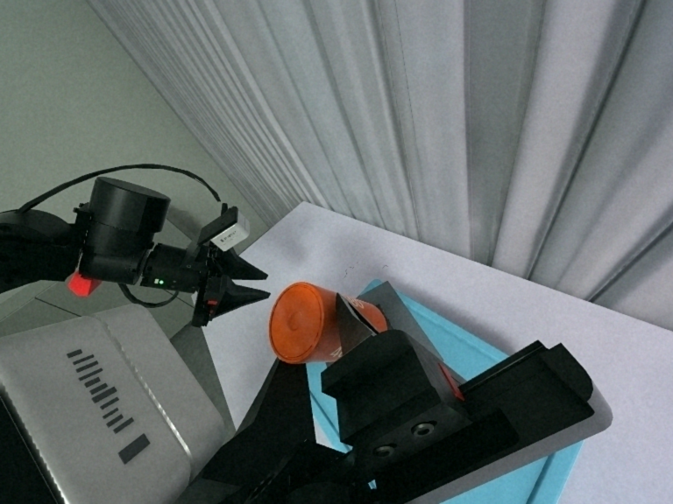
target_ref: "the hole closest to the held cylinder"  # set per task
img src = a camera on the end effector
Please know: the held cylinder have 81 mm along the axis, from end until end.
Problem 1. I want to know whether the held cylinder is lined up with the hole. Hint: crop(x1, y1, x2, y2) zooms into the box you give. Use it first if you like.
crop(210, 160, 430, 380)
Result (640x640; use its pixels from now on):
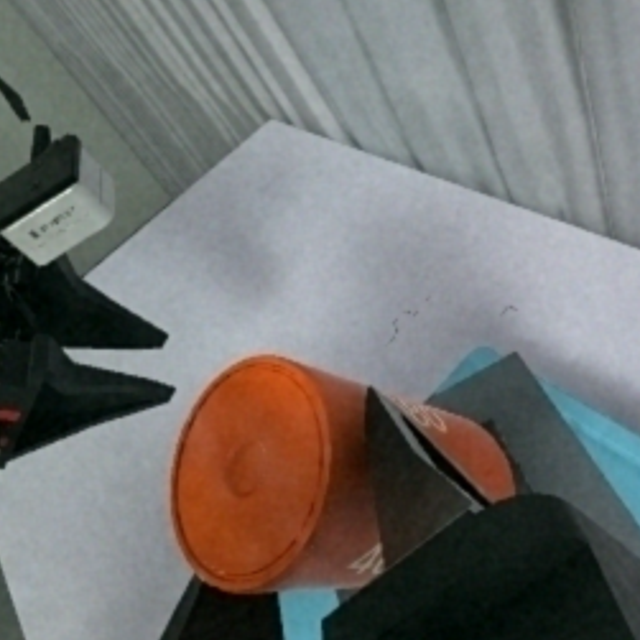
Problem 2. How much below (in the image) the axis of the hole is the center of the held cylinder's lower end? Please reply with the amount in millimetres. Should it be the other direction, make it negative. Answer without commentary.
0.5
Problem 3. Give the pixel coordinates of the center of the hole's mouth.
(458, 516)
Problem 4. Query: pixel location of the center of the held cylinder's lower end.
(442, 494)
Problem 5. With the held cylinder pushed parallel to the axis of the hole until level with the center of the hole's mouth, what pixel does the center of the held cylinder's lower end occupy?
(459, 518)
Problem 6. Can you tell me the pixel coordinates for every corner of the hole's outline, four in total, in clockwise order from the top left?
(364, 487), (491, 417), (572, 552), (417, 636)
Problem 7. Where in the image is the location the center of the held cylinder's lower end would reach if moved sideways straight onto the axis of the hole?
(441, 493)
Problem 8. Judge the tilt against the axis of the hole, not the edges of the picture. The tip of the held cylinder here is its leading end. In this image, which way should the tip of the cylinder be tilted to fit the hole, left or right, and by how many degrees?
Left, 15 degrees
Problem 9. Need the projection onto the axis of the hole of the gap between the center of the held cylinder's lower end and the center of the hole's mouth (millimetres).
17.2
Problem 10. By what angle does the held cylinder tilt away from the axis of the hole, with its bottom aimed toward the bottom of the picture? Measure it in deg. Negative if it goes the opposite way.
-17
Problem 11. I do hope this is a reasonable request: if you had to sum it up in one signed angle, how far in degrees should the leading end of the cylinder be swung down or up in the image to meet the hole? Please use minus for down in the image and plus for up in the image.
-17°
